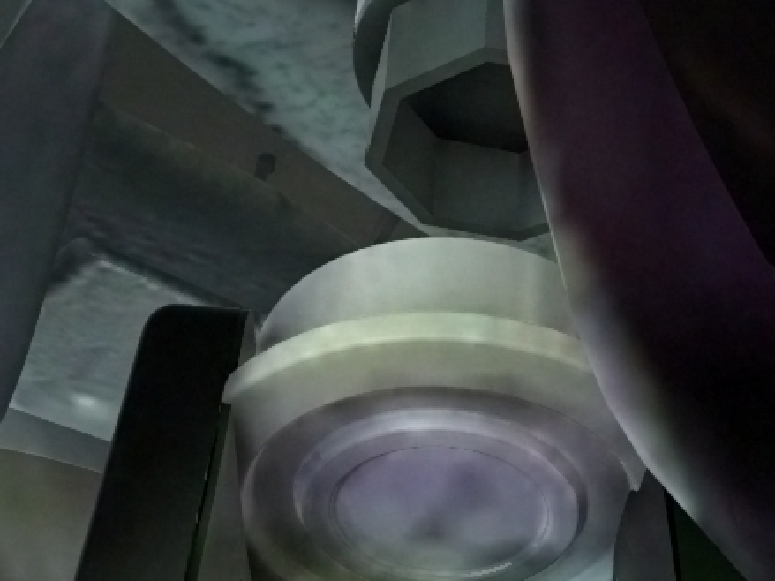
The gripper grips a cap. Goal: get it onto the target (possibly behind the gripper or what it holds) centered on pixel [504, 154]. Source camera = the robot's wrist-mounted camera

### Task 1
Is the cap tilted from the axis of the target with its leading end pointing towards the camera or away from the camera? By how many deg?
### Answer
Away, 13°
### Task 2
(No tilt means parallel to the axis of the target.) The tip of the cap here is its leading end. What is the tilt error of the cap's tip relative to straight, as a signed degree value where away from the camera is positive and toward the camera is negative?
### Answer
+13°
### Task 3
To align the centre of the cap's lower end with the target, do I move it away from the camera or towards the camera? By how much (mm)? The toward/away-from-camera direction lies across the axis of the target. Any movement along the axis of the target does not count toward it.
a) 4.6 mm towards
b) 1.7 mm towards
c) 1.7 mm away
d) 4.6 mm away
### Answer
b
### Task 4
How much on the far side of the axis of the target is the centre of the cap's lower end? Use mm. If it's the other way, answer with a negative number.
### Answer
+1.7
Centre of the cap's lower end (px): (444, 381)
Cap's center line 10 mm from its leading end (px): (440, 487)
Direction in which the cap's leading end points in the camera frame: [0.05, -0.70, 0.71]
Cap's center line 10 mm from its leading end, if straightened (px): (438, 504)
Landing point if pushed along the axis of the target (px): (456, 166)
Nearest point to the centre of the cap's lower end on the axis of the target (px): (499, 371)
